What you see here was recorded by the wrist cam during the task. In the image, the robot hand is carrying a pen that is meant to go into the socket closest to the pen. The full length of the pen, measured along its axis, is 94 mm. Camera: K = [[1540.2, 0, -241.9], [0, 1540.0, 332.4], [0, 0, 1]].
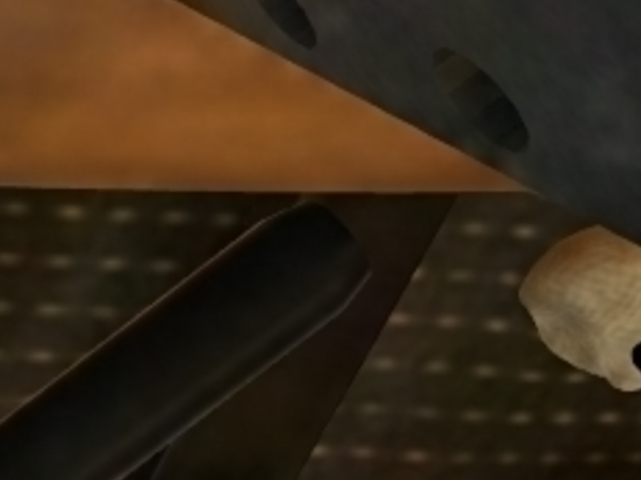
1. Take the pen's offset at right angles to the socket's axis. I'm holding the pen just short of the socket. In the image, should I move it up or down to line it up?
up

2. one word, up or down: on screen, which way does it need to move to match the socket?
up

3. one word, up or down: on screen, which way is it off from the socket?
down

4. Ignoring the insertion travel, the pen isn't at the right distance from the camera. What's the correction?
Move it farther from the camera.

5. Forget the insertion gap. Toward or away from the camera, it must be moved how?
Away from the camera

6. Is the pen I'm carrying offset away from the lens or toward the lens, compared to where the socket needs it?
It's offset toward the lens.

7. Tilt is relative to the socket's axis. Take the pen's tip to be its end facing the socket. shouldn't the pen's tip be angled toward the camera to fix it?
yes
